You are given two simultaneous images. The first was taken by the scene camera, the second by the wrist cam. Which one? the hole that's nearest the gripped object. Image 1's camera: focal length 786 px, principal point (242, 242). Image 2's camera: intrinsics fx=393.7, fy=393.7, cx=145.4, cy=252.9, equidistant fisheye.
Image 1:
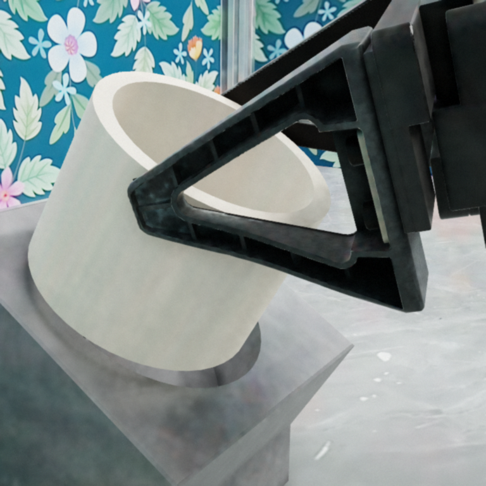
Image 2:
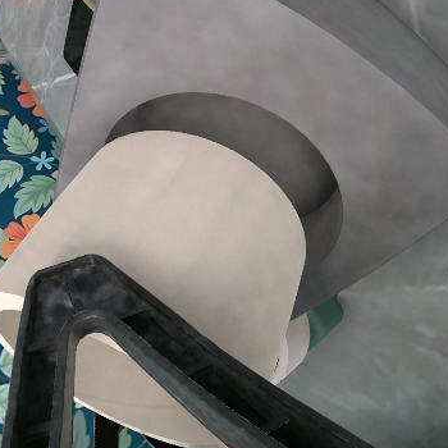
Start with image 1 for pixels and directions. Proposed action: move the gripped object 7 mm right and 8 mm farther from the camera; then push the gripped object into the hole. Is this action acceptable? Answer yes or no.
No. Tilt the gripped object's back end 2° right, pivoting on its leading end. Then make that move, and guide it straight in.

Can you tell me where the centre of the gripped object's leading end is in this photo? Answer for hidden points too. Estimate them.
(143, 283)

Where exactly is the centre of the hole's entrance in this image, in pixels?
(159, 296)

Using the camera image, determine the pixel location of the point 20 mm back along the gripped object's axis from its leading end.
(166, 238)

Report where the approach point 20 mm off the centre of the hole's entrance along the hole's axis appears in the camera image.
(183, 255)

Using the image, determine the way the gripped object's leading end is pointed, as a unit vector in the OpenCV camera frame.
[-0.45, 0.76, 0.47]

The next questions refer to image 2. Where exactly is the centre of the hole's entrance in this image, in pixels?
(214, 207)

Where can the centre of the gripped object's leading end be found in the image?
(186, 234)

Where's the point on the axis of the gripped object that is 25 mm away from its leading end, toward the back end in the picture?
(156, 291)

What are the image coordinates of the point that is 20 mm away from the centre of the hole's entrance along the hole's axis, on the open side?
(195, 252)

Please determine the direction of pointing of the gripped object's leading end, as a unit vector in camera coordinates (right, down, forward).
[0.43, -0.72, 0.55]

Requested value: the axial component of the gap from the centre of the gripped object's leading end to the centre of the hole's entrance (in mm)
7

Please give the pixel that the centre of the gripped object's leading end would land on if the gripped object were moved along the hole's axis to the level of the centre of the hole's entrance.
(193, 219)

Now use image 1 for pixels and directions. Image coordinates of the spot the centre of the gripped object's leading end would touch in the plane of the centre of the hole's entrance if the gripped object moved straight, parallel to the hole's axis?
(134, 298)

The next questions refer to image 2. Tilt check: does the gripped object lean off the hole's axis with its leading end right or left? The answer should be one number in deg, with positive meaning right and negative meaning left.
2

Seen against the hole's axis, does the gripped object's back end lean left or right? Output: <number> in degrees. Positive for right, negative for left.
-2
